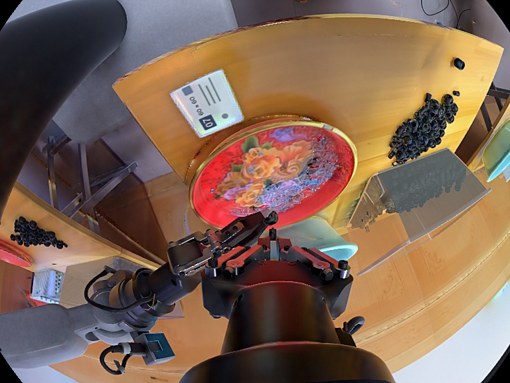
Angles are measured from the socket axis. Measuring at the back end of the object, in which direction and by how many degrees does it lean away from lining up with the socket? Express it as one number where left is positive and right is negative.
+17°
